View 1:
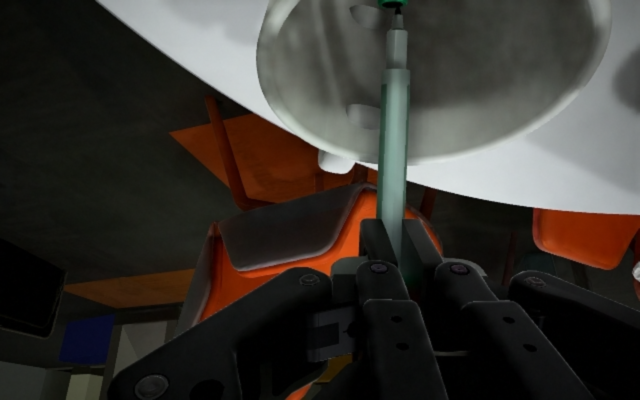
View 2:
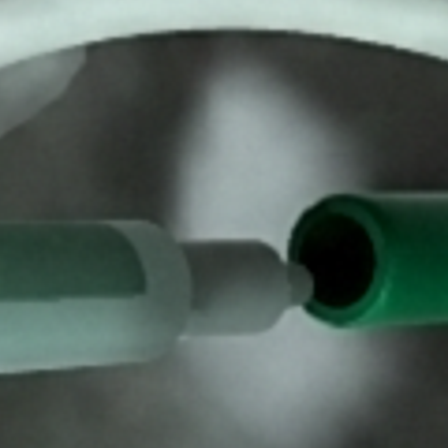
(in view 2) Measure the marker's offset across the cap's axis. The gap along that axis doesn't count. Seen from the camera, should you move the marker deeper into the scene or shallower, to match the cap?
Shallower
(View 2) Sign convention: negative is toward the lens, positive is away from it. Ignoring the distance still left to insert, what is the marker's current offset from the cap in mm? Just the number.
1
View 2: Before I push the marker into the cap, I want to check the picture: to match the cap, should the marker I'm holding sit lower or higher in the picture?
higher
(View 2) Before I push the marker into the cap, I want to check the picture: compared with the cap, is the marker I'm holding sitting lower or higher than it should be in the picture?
lower
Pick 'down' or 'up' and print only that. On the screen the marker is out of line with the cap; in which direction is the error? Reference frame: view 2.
down
